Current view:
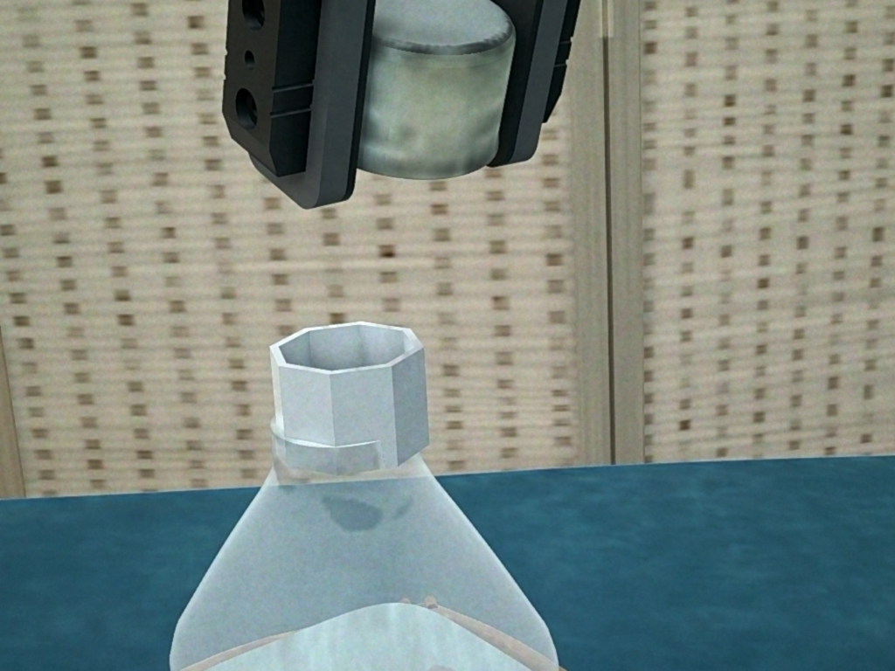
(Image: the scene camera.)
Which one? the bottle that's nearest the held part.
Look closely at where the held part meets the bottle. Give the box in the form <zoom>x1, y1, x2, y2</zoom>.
<zoom>160, 0, 660, 500</zoom>
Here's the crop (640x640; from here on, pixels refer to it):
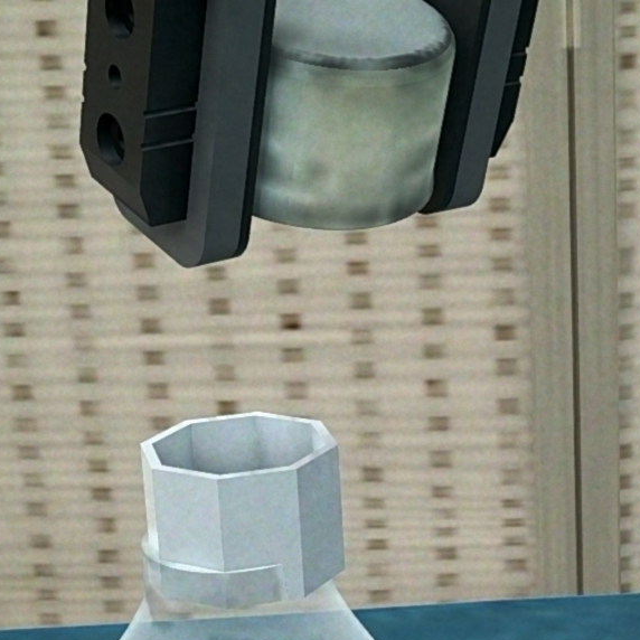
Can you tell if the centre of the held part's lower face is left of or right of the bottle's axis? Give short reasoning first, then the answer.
Lower end at (307, 169), bottle at (238, 443)
Gap along the axis ≈ 35.2 mm
Pushed straight on, it lands at (323, 430)
Its miss has a component of 85.3 px right
Scale that way ≈ 7.57 px/mm
Offset = 85.3 / 7.57 = 11.3 mm
Answer: right
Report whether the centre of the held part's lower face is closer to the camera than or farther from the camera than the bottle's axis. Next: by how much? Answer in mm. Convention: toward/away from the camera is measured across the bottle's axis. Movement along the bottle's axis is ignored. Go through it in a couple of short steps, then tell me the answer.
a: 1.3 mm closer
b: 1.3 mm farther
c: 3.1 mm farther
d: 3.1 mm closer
Lower end at (307, 169), bottle at (238, 443)
Gap along the axis ≈ 35.2 mm
Pushed straight on, it lands at (323, 430)
Its miss has a component of 7.8 px farther from the camera
Scale that way ≈ 2.49 px/mm
Offset = 7.8 / 2.49 = 3.1 mm
Answer: c
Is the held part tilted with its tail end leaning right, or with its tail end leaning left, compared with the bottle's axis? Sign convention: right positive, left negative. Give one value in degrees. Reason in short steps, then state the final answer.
Lower end at (307, 169)
20 mm back along its center line: (329, 22)
If it were straight, that would be at (297, 10)
The difference has a component of 29.5 px right
At about 8.13 px/mm, that's 29.5 / 8.13 = 3.6 mm
Its tail end leans asin(3.6 / 20) = 10° that way, so its lower end points left
Answer: 10
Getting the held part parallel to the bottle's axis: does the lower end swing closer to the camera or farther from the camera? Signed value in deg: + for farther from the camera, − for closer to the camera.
-15
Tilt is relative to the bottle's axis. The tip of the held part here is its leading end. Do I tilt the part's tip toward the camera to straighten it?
Yes.
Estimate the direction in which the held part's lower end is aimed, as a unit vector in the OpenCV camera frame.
[-0.15, 0.82, 0.55]
